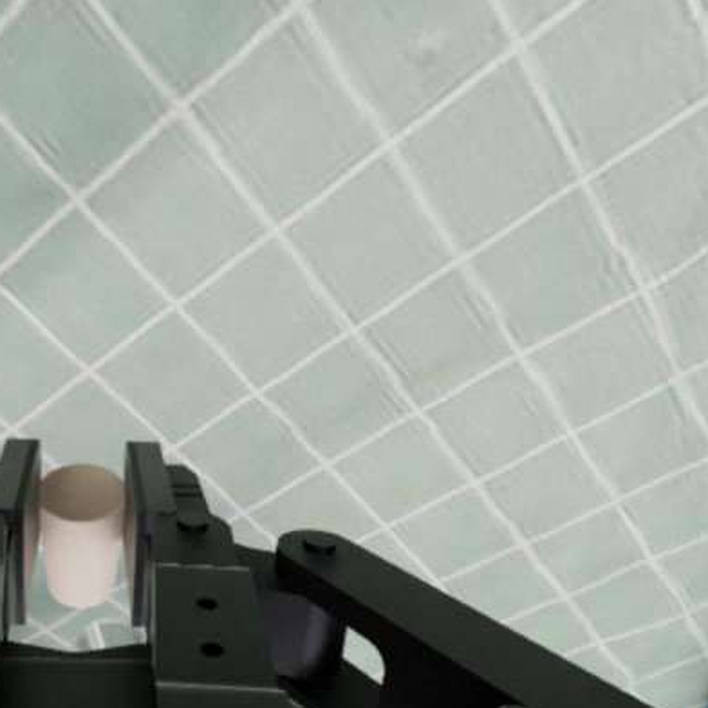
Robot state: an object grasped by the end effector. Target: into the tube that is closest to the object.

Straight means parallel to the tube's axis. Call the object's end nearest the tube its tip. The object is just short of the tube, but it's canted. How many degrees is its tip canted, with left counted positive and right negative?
+12°

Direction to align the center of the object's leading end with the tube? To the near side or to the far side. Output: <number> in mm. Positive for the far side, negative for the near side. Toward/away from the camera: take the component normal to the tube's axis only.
-0.7
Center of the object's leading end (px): (80, 583)
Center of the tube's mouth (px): (108, 648)
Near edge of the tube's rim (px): (116, 677)
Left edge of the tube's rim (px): (75, 658)
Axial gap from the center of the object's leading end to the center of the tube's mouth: 25.9 mm
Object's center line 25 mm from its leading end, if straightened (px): (58, 507)
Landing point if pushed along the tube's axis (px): (100, 649)
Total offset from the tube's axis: 2.2 mm
